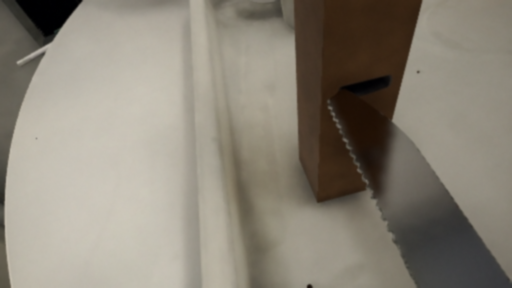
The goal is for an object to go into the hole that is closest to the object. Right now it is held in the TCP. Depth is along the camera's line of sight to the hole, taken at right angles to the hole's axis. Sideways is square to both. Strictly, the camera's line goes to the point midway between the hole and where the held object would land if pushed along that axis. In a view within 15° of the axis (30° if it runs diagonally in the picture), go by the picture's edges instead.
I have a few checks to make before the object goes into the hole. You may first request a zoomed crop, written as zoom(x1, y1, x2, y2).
zoom(240, 40, 460, 260)
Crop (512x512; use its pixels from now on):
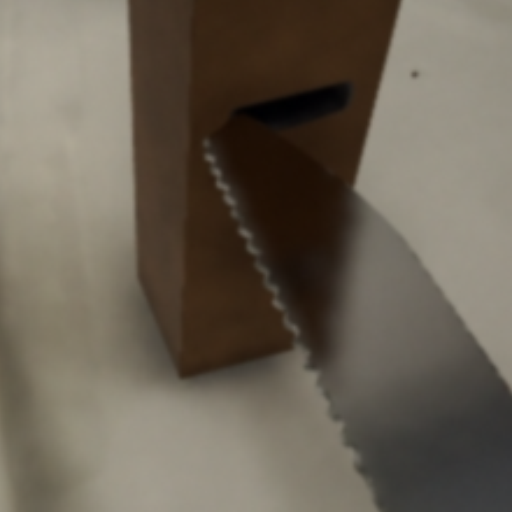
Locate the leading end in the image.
(235, 118)
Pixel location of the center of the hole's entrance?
(290, 111)
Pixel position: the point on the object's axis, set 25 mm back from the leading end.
(309, 247)
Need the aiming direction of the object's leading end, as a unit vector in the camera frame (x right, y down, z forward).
[-0.17, -0.70, 0.69]
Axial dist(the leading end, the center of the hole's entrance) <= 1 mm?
no
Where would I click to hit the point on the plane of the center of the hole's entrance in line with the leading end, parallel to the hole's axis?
(223, 99)
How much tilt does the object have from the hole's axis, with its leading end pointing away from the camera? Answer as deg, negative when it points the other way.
3
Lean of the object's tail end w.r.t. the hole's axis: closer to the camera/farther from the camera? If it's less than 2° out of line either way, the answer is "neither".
closer
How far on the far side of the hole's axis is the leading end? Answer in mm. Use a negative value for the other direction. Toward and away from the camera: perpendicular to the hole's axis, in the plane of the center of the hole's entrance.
-9.8
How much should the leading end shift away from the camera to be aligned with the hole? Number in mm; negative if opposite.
9.8
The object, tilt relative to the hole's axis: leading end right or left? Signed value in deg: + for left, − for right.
-2
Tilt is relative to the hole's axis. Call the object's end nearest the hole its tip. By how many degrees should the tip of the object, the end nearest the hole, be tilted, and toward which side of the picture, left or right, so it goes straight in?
2° to the left
